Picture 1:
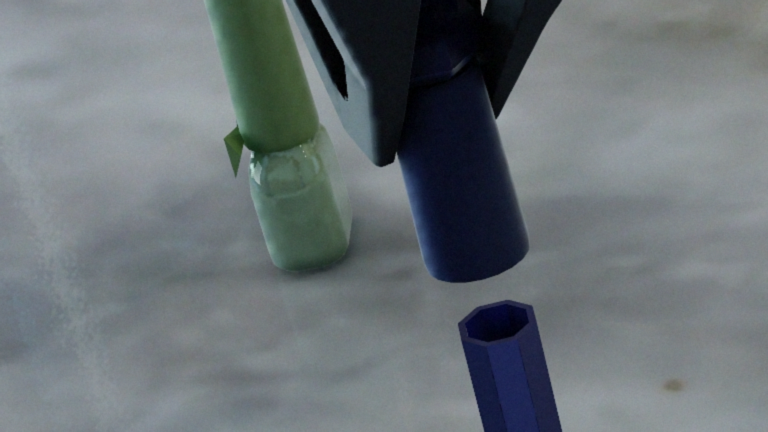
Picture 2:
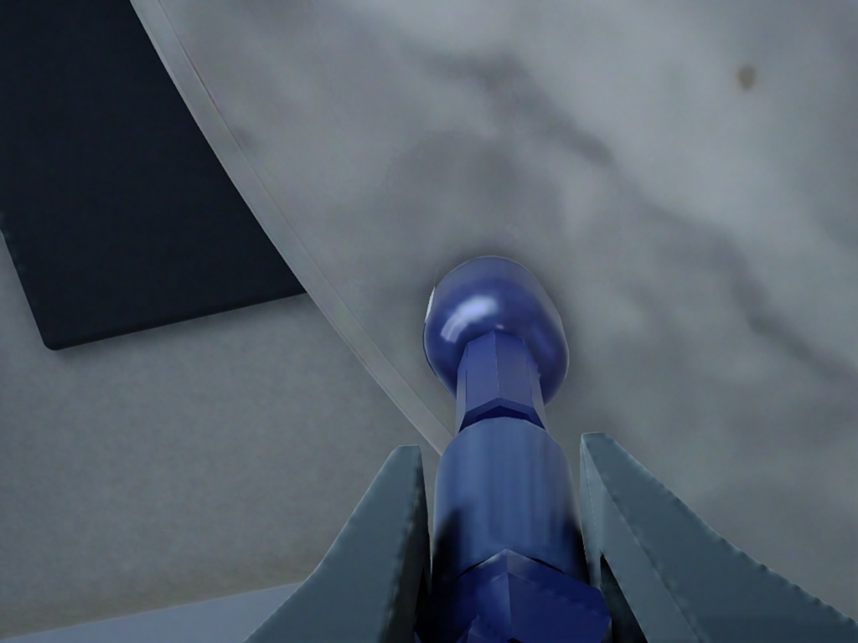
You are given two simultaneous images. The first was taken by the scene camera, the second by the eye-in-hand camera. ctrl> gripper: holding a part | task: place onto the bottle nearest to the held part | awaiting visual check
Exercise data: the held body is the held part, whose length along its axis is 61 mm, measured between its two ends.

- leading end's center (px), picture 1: (477, 254)
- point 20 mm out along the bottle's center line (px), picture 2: (504, 496)
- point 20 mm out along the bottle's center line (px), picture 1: (474, 235)

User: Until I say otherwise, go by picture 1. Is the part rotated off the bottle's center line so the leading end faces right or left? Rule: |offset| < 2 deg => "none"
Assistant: none

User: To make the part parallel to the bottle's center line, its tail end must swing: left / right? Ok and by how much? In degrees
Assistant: 0 deg
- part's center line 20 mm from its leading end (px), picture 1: (453, 163)
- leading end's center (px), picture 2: (503, 479)

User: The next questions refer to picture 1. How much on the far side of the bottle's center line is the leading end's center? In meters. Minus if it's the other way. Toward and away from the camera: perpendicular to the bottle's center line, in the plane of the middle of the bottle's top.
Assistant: +0.0005
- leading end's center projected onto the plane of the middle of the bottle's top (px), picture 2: (501, 438)
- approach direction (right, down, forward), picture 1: [0.23, 0.84, 0.49]
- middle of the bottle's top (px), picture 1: (496, 322)
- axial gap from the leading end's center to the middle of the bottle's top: 0.0154 m
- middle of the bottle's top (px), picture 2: (502, 441)
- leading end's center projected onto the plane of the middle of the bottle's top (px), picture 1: (495, 321)

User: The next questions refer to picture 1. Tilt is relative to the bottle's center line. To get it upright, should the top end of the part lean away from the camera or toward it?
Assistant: toward
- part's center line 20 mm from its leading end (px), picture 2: (507, 541)
